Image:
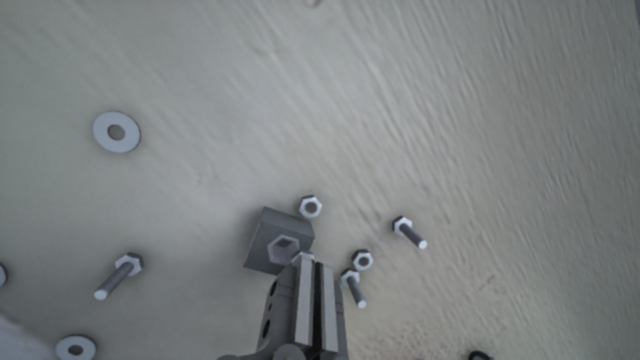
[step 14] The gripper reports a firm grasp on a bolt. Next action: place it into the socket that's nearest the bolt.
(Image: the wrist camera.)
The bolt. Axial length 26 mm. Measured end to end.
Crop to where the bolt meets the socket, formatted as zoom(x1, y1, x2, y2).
zoom(250, 230, 350, 330)
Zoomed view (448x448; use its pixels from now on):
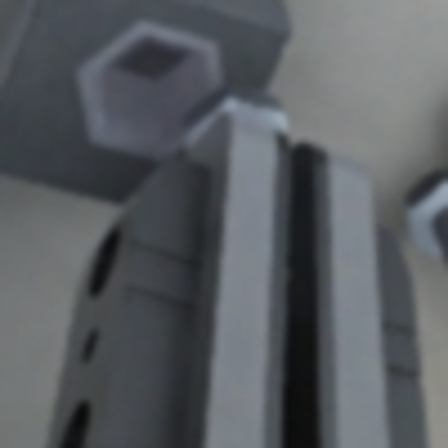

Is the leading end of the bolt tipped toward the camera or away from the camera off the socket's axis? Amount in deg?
Toward, 1°

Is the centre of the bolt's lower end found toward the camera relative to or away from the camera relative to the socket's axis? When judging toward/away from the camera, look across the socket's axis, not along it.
Away
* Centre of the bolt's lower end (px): [233, 129]
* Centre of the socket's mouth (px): [153, 92]
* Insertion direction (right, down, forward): [-0.17, -0.26, 0.95]
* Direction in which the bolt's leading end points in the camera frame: [-0.20, -0.26, 0.94]
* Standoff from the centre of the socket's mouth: 1.7 mm
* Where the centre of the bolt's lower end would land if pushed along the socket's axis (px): [231, 121]
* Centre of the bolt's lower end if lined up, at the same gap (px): [154, 100]
